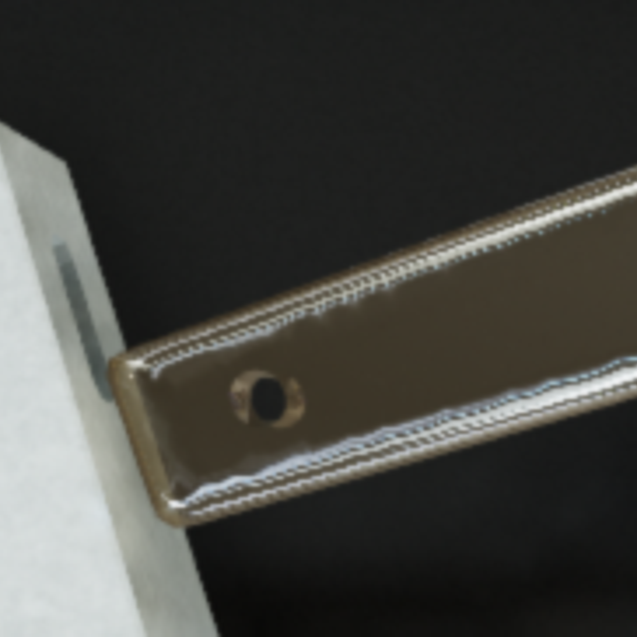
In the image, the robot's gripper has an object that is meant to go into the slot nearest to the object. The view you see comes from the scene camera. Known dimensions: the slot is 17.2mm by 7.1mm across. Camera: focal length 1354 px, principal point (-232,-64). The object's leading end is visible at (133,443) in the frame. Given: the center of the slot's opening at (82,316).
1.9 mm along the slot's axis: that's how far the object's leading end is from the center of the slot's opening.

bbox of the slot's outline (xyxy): [51, 233, 113, 403]
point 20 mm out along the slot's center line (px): (278,256)
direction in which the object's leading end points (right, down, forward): [-0.78, 0.46, 0.43]
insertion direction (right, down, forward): [-0.86, 0.38, 0.34]
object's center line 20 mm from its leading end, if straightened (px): (347,386)
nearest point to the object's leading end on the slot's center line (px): (100,310)
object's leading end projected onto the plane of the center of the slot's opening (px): (114,449)
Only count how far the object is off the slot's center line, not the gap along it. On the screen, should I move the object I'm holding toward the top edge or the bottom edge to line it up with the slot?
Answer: top
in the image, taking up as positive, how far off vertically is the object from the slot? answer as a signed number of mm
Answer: -12.4 mm
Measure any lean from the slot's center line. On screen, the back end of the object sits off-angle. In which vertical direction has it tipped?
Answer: Up
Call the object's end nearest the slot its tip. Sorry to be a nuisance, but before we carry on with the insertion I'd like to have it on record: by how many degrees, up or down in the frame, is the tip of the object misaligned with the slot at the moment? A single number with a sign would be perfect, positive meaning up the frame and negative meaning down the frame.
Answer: -3.5°
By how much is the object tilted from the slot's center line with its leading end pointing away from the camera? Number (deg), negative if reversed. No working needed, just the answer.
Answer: 7.2
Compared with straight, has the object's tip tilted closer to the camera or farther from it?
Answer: Farther from the camera.
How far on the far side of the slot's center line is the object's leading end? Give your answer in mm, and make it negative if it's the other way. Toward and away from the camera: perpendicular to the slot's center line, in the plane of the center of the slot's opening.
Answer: -5.0
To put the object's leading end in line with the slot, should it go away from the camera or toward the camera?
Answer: away
